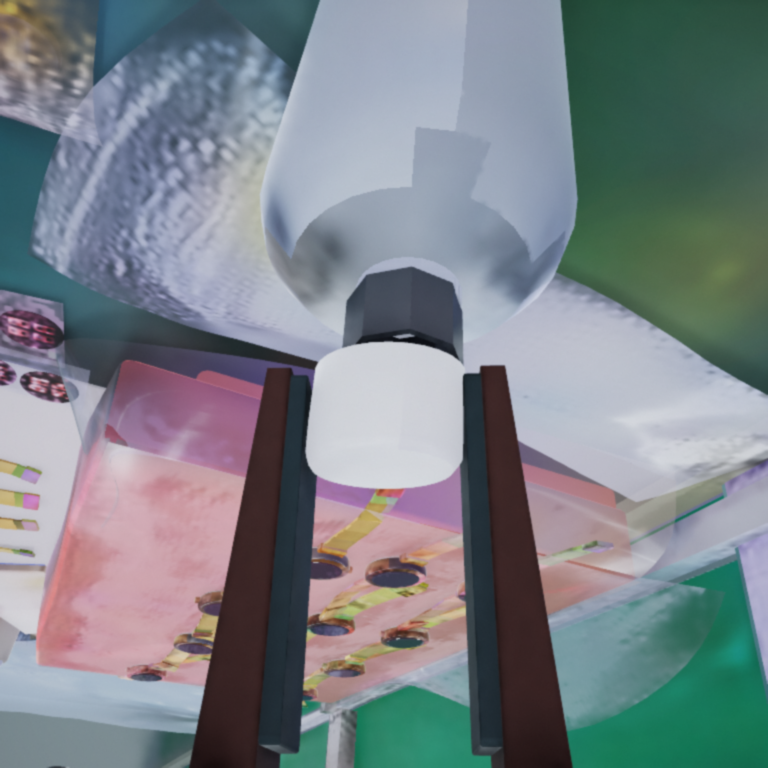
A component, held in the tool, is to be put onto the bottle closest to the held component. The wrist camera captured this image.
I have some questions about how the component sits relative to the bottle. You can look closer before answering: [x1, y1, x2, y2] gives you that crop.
[240, 290, 510, 560]
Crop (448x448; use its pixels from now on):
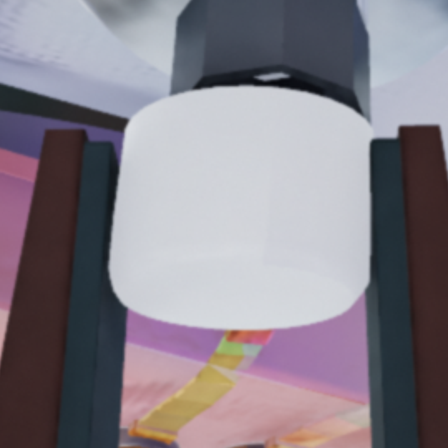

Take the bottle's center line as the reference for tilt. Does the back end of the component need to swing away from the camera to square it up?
No

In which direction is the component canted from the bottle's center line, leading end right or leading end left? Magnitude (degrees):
Left, 1.3°

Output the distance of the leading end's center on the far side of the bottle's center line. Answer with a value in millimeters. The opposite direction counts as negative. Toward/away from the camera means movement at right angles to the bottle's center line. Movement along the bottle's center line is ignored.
-2

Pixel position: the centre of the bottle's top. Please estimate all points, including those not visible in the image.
[271, 126]

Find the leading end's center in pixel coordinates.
[249, 140]

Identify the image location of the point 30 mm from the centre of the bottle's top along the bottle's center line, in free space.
[262, 367]

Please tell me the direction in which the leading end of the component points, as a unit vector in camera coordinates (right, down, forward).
[0.02, -0.92, 0.39]

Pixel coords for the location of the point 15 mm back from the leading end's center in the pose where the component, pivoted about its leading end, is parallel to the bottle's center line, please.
[243, 257]

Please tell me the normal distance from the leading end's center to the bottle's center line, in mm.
3 mm
